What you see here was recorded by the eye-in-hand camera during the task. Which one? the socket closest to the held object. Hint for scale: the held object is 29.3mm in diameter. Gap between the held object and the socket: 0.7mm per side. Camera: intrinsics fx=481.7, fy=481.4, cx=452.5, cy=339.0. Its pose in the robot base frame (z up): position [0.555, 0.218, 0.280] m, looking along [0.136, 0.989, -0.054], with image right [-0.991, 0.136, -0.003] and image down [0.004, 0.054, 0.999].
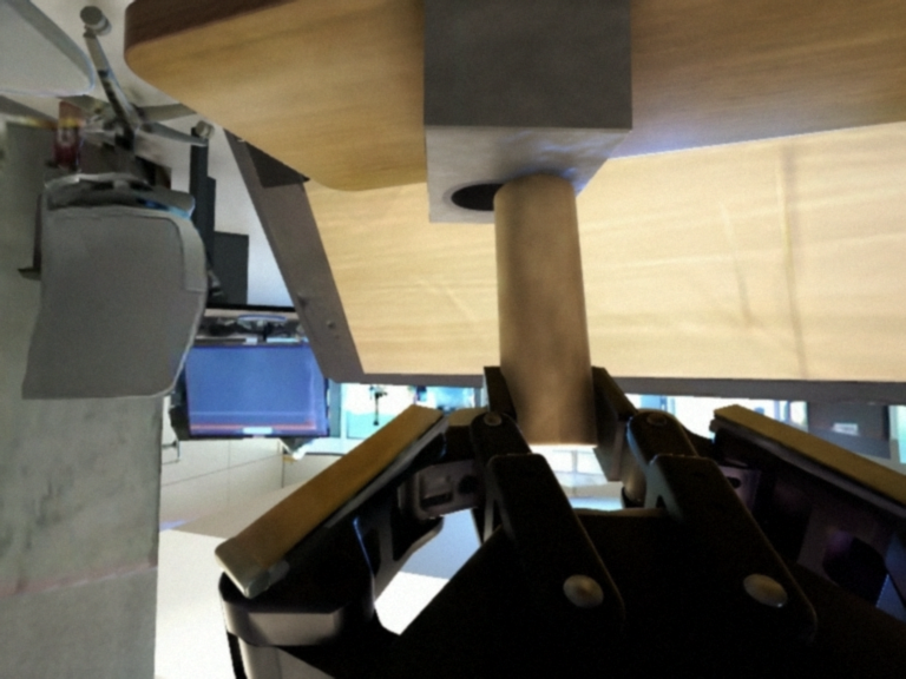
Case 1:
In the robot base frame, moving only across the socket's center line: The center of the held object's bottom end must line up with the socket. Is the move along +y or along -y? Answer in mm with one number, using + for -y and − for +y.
-9

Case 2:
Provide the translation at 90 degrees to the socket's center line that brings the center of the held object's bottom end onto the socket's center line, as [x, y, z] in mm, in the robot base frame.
[16.3, 8.6, 0.0]

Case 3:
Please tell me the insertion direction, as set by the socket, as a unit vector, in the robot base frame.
[0.00, 0.00, -1.00]

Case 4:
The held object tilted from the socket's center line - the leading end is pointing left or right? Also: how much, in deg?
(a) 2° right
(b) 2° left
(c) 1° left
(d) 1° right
b

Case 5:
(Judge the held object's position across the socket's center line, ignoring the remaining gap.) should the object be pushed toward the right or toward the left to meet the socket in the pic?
toward the left

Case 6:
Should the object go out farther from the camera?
Yes

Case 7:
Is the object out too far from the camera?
No

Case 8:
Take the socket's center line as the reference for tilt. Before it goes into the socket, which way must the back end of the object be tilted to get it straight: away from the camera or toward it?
The back end must be tilted 13° away from the camera.

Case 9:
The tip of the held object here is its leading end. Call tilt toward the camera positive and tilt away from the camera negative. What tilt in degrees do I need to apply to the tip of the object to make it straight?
+13°

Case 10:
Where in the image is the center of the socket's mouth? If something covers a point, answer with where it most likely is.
[490, 198]

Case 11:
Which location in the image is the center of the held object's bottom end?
[533, 197]

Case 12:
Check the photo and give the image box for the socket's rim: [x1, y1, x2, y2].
[450, 183, 530, 211]

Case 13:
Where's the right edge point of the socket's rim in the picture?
[530, 196]

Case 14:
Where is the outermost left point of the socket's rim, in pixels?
[451, 199]

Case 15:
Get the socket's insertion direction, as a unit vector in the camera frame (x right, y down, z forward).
[0.00, -1.00, 0.05]

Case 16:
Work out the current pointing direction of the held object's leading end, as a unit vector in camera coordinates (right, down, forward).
[-0.01, -0.96, 0.28]

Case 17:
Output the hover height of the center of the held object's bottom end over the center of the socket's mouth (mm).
3

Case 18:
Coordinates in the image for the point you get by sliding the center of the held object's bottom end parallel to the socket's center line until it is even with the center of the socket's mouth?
[533, 188]

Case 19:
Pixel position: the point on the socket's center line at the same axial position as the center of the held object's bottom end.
[490, 206]

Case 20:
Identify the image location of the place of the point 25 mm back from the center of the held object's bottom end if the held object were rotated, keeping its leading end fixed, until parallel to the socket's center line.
[534, 264]
